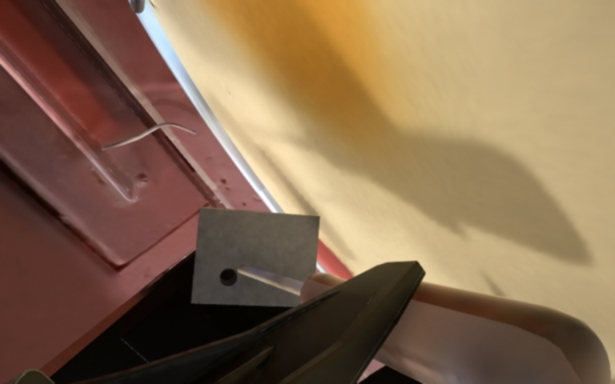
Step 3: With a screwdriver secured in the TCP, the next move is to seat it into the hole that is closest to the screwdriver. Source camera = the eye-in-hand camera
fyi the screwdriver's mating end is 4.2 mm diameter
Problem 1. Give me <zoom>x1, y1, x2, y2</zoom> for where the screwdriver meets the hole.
<zoom>190, 240, 290, 340</zoom>
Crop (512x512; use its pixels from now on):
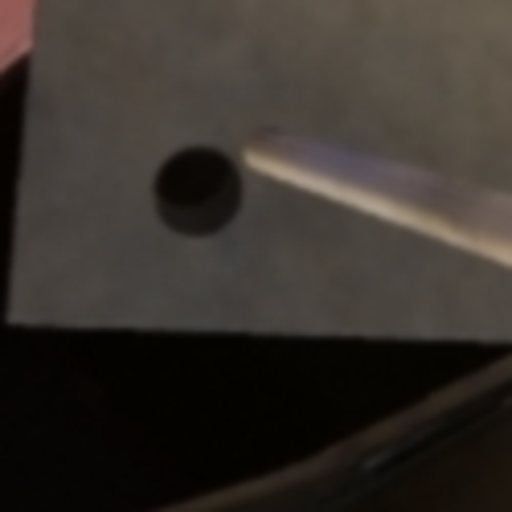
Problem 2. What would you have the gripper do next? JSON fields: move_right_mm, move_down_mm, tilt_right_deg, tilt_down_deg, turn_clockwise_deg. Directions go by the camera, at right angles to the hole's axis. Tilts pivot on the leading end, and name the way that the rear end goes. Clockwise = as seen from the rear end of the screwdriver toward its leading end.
{"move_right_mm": -5.2, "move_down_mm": 5.7, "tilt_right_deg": -14, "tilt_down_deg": 0, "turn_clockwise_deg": 0}
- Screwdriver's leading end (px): (265, 148)
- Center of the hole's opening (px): (197, 191)
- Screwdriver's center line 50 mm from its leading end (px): (492, 224)
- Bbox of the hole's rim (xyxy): [152, 146, 243, 236]
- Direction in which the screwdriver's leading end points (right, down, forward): [-0.45, 0.04, 0.89]
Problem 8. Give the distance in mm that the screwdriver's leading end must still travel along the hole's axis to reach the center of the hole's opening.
Can't tell exactly when looking along the axis: roughly 0 to 23 mm. A look from the side would settle it.
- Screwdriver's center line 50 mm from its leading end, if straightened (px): (324, 229)
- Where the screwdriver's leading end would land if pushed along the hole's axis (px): (252, 131)
